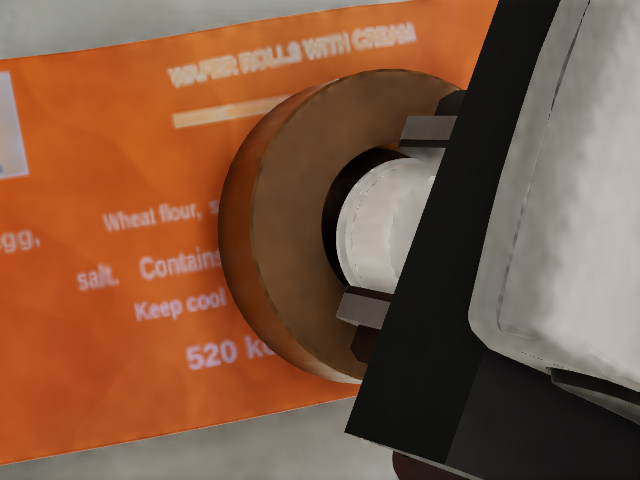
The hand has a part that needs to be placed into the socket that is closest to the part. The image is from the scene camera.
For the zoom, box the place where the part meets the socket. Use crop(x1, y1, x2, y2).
crop(240, 80, 560, 400)
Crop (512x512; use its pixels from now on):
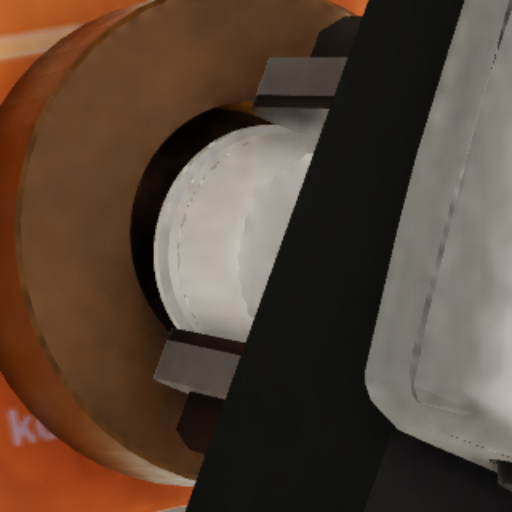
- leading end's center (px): x=266, y=248
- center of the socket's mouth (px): x=254, y=234
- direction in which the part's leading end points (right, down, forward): [-0.42, -0.06, 0.91]
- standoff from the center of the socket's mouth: 2.2 mm
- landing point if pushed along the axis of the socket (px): x=259, y=248
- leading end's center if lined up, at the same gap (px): x=261, y=233

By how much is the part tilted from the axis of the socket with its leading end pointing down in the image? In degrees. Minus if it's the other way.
-6

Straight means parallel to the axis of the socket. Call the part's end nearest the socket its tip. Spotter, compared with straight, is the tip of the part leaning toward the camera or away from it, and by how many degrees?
Toward the camera, 2°

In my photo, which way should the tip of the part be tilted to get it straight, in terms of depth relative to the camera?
Away from the camera

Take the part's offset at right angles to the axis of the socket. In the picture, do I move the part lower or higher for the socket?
Move it higher in the picture.

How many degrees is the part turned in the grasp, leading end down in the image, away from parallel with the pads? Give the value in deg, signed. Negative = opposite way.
0
